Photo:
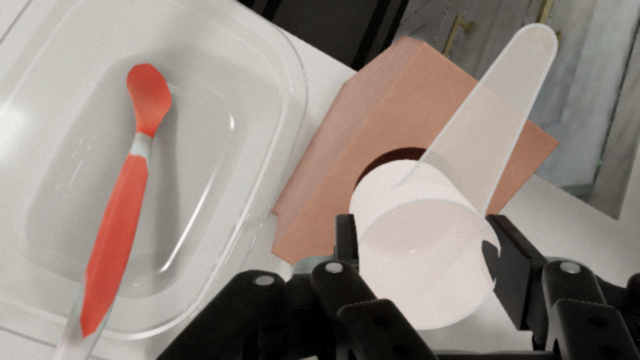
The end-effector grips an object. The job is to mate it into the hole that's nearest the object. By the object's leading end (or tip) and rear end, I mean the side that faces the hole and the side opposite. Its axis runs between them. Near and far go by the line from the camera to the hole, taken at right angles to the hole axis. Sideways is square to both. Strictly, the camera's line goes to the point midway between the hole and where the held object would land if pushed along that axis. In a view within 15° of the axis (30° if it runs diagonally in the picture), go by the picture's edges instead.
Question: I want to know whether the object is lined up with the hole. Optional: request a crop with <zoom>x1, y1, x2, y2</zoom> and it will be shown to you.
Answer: <zoom>310, 40, 570, 300</zoom>
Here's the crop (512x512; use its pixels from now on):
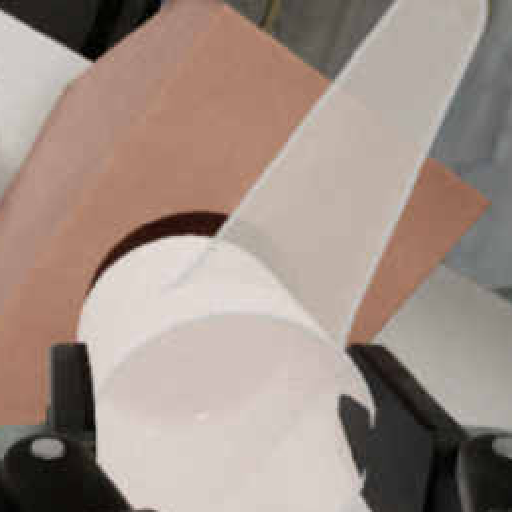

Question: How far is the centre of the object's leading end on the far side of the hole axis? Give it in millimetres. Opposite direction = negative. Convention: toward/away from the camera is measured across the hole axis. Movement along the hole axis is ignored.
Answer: 0.6

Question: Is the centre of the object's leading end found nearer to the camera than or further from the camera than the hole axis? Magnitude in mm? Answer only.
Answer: 0.6 mm further

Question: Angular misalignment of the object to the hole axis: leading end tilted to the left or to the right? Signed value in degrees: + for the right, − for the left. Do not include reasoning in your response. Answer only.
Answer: 0.2
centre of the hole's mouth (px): (193, 317)
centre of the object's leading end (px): (180, 331)
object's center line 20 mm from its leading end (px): (198, 373)
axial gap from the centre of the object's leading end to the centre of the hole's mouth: 3.0 mm
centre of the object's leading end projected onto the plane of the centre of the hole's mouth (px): (178, 326)
